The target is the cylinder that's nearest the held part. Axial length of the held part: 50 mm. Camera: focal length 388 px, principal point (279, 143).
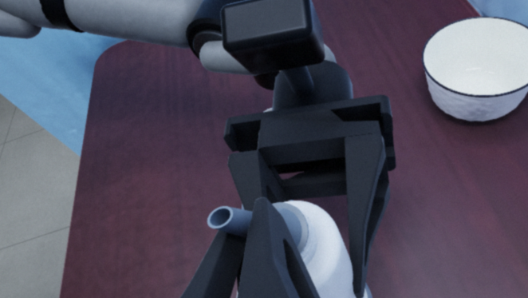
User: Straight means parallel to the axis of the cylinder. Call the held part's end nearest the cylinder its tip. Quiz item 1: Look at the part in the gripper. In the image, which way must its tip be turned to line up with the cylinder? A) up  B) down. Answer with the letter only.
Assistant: B
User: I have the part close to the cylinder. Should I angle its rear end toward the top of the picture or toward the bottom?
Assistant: Top
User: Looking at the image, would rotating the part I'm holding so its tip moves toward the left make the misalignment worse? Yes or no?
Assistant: No
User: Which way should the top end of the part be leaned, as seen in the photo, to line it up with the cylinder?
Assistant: Right
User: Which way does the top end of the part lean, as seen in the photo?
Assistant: Left
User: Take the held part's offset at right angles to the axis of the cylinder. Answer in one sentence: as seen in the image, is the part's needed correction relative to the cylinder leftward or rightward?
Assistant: Its needed correction is leftward.
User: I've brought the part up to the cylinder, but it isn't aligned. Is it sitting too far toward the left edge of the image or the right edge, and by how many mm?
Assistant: The right edge, 1.8 mm
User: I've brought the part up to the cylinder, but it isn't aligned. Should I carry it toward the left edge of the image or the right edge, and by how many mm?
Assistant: The left edge, 1.8 mm
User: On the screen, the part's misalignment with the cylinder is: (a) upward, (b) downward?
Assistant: (b) downward
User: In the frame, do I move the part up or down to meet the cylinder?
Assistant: up
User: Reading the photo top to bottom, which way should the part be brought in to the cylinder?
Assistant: Toward the top
